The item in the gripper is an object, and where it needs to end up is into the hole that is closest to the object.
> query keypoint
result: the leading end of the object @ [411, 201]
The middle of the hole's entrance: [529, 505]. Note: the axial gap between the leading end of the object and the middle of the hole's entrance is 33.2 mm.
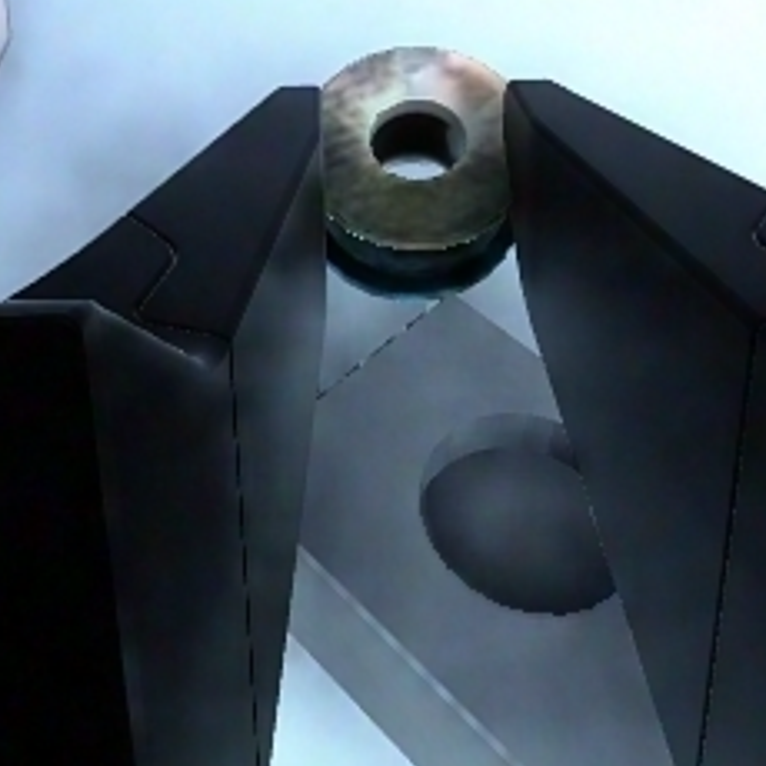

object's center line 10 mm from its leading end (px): [409, 149]
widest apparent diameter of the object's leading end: 221 px
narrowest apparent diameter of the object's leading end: 192 px
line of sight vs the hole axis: 35°
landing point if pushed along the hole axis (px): [386, 408]
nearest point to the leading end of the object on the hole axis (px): [580, 296]
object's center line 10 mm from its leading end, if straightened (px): [420, 126]
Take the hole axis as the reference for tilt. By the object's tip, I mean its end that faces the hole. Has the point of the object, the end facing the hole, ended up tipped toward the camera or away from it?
Away from it
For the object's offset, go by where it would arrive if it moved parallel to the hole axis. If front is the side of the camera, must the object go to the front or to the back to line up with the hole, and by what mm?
To the front, 8.0 mm.
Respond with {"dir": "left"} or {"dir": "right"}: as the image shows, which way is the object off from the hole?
{"dir": "left"}
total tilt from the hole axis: 18°
